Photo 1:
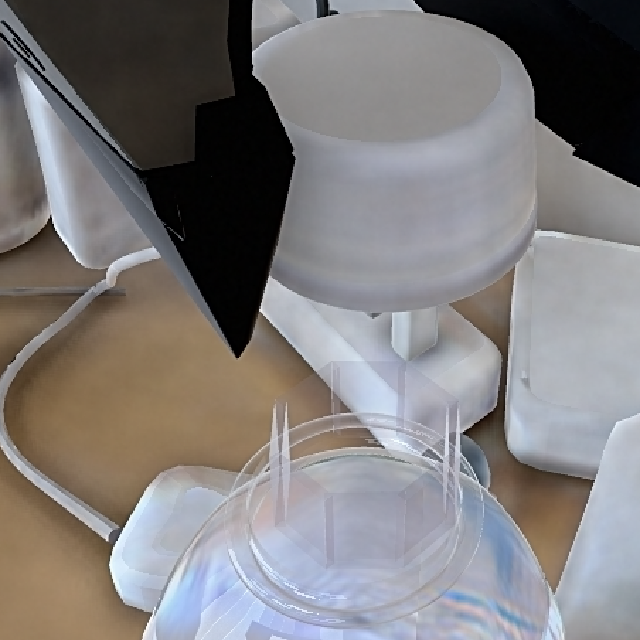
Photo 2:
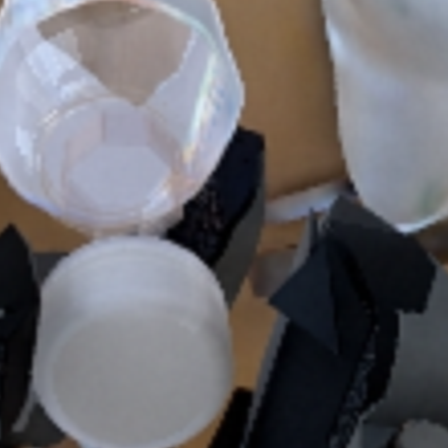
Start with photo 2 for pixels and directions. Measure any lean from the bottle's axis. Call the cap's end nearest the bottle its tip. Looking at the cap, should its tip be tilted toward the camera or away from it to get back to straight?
toward
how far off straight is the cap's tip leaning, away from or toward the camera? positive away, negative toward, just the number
+5°
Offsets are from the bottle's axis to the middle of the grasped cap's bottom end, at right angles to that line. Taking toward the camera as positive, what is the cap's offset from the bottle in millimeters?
-3.2 mm
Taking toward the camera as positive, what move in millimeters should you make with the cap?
3.2 mm
